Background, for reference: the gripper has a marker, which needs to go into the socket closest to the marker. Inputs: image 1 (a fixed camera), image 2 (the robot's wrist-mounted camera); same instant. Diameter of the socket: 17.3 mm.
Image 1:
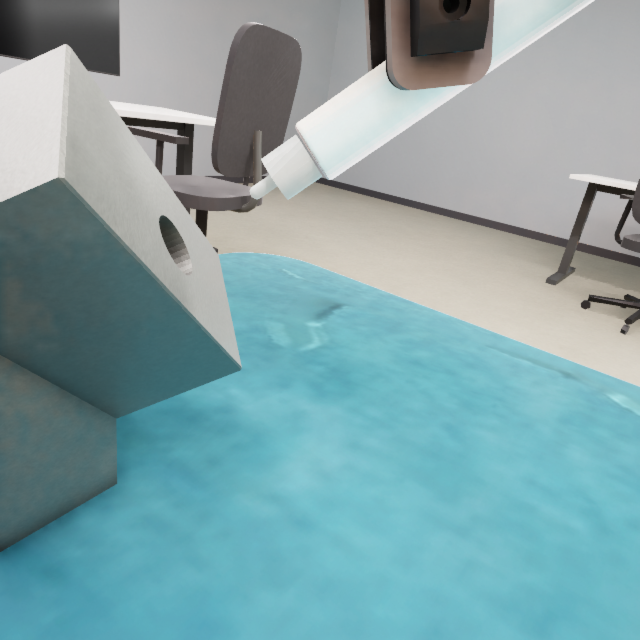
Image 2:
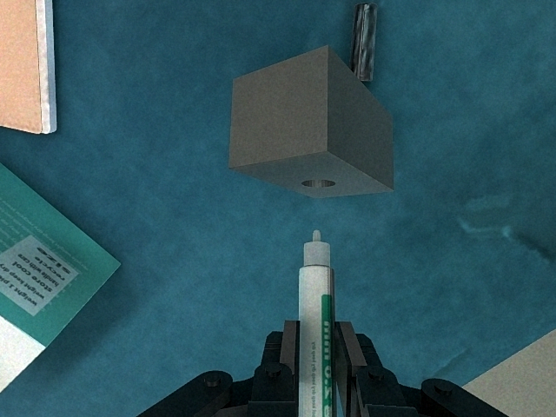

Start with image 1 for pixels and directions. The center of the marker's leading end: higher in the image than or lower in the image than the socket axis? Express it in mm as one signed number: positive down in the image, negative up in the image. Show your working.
Leading end at (251, 195), socket at (176, 245)
Gap along the axis ≈ 24.1 mm
Pushed straight in, it lands at (167, 230)
Its miss has a component of 17.3 px up in the image
Scale that way ≈ 3.89 px/mm
Offset = 17.3 / 3.89 = 4.4 mm
=> -4.4
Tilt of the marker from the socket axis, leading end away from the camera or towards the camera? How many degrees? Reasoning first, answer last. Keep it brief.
If it were straight, the marker would be seen about 84° from end-on
It's seen about 83° from end-on
Its tail end leans 84 - 83 = 1° towards the camera, so its leading end points away from the camera
=> Away, 1°
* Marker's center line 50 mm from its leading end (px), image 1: (417, 80)
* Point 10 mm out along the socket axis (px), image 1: (210, 231)
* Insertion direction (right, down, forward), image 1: [-0.93, 0.36, 0.07]
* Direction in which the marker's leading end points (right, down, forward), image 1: [-0.84, 0.53, 0.15]
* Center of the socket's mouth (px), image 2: (318, 183)
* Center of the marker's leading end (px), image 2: (316, 229)
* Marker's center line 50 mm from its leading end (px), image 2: (317, 339)
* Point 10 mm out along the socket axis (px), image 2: (318, 203)
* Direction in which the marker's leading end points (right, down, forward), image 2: [0.03, -0.94, 0.35]
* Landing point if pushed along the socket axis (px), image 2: (317, 181)
